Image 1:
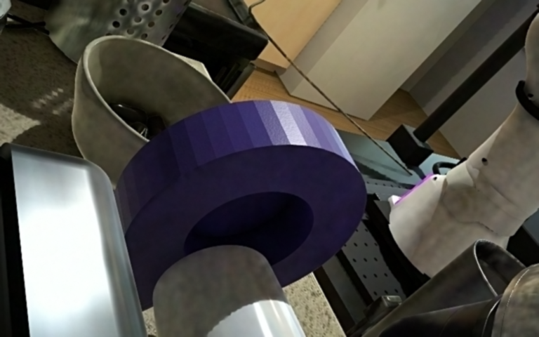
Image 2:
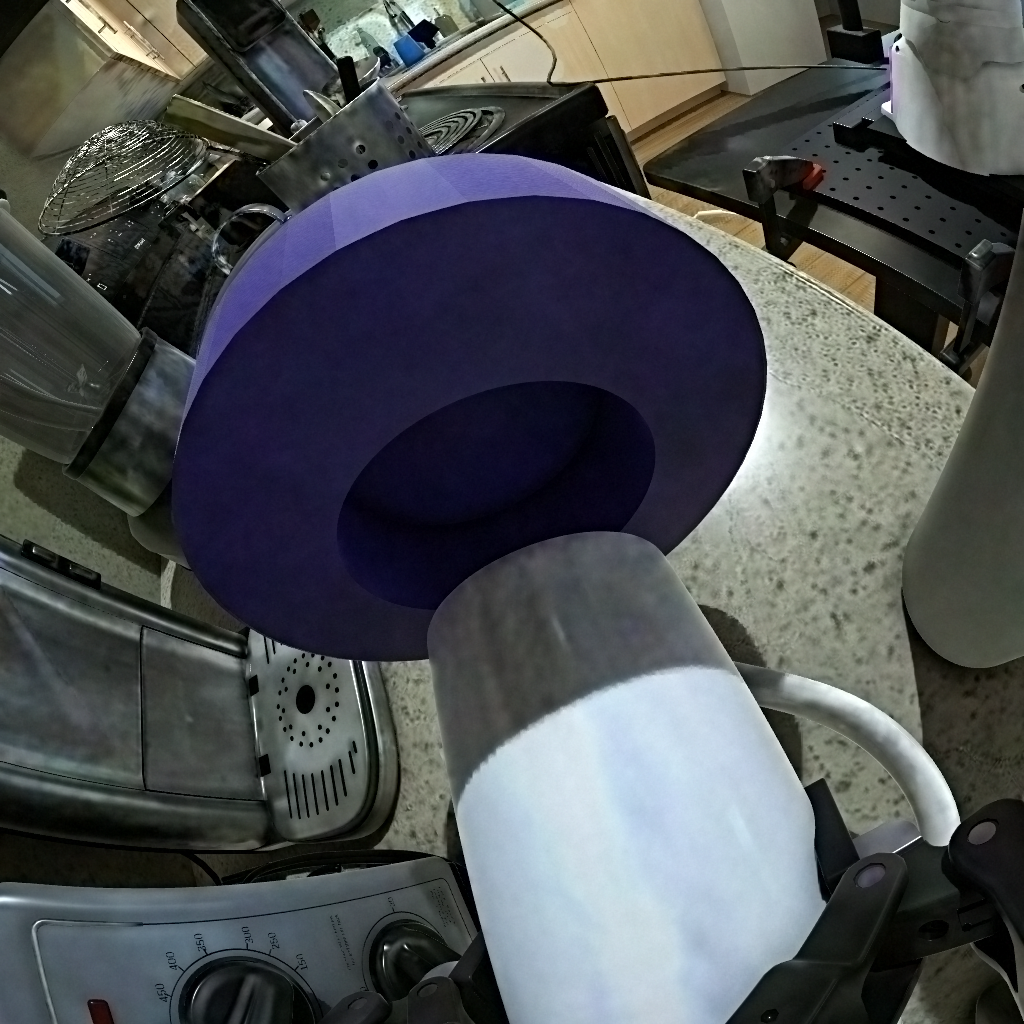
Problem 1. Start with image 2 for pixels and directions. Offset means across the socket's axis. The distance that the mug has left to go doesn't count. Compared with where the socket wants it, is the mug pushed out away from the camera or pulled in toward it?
Pushed out
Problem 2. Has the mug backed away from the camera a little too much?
Yes
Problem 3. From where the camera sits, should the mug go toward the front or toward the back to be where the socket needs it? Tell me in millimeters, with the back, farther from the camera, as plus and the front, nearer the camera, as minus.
-34.9 mm
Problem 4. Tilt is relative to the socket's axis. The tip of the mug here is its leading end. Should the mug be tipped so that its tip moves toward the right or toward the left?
Its tip should move toward the left.
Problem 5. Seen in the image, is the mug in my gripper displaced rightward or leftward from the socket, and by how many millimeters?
Rightward, 1.1 mm
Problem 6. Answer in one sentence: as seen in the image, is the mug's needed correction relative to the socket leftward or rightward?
Its needed correction is leftward.
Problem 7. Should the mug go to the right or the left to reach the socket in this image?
The left
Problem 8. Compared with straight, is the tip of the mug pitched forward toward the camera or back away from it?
The tip is pitched back away from the camera.
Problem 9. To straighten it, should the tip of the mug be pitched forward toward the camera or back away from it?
The tip should be pitched forward toward the camera.
